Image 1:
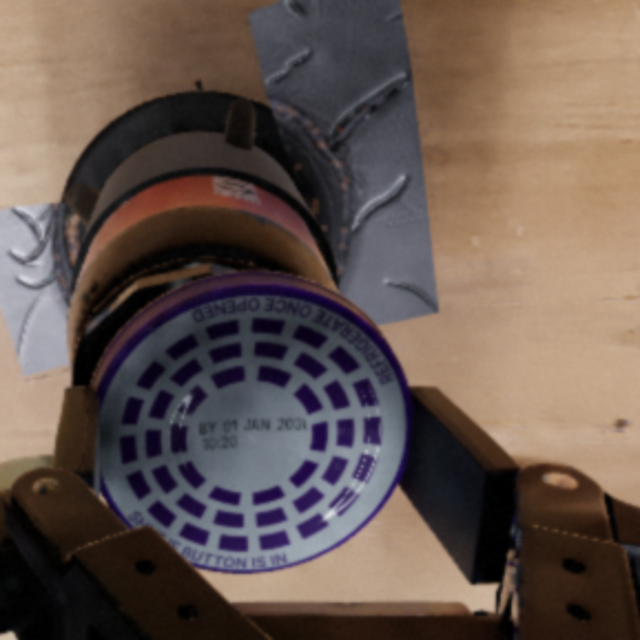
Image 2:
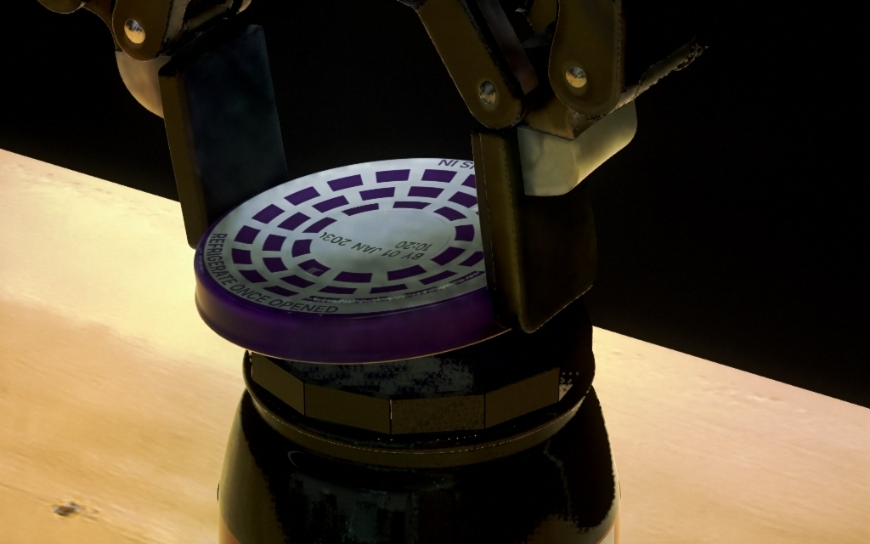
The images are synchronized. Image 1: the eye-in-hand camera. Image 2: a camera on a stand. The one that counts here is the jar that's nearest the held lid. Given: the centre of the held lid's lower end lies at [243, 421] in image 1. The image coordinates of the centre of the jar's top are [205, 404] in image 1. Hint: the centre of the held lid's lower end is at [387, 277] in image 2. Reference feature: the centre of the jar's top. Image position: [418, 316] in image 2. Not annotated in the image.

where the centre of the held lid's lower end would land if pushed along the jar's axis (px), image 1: [241, 411]
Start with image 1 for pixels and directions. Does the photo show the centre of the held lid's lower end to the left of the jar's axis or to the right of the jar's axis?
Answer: right
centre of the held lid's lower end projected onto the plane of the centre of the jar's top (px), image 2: [387, 300]
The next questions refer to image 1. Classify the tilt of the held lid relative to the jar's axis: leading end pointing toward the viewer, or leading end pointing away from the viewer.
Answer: away
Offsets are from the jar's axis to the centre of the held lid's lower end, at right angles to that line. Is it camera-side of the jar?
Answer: No.
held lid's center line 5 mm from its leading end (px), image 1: [247, 432]
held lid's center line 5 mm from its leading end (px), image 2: [383, 251]
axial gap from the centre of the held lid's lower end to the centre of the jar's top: 5 mm
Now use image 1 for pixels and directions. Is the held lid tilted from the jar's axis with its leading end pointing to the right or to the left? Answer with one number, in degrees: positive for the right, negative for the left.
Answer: -6
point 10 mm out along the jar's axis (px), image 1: [206, 427]
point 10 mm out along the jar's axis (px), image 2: [417, 264]
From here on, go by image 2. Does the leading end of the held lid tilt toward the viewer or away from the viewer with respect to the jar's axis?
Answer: toward
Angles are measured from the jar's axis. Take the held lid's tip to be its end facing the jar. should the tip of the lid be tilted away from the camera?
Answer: yes
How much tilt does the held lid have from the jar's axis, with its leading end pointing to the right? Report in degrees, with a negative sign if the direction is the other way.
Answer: 6
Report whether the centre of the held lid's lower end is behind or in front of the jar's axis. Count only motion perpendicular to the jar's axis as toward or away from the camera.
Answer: behind
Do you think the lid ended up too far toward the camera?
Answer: No
